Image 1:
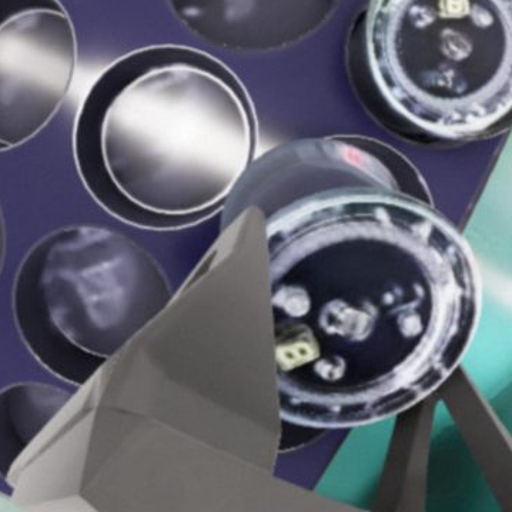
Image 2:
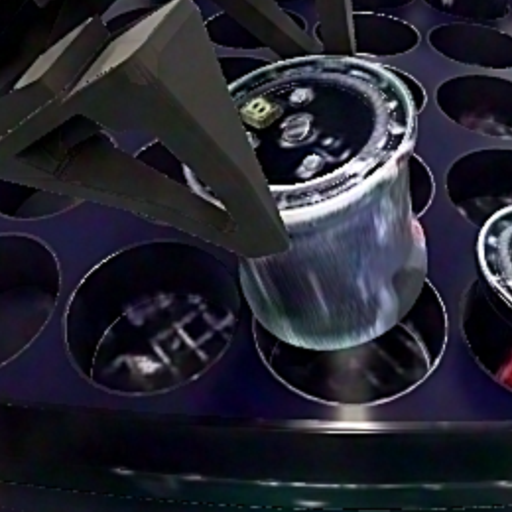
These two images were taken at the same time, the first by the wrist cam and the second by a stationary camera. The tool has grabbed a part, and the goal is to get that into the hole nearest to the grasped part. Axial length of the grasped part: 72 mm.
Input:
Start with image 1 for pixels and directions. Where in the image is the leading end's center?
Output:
[312, 227]
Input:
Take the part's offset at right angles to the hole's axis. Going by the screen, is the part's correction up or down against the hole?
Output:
The correction is down on the screen.
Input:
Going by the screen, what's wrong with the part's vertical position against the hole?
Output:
It's high
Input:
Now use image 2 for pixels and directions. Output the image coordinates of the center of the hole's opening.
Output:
[349, 319]
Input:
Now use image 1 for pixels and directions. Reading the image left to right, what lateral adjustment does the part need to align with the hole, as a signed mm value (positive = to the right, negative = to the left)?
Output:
+17 mm
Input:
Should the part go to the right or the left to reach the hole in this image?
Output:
The right
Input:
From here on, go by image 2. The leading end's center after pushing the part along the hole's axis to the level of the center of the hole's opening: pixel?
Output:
[335, 287]
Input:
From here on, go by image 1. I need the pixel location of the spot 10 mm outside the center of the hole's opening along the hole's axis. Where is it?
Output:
[353, 230]
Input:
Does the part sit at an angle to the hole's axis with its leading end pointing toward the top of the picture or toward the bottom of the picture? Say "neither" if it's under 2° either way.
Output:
Up
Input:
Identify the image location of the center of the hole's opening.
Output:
[348, 226]
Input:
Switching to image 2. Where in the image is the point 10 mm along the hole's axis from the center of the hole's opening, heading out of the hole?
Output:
[349, 301]
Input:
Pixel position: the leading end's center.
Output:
[335, 270]
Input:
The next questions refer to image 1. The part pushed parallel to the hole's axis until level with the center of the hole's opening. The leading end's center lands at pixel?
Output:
[308, 223]
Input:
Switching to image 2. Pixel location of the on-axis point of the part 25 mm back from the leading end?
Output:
[323, 227]
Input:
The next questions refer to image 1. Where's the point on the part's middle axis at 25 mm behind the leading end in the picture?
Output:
[323, 253]
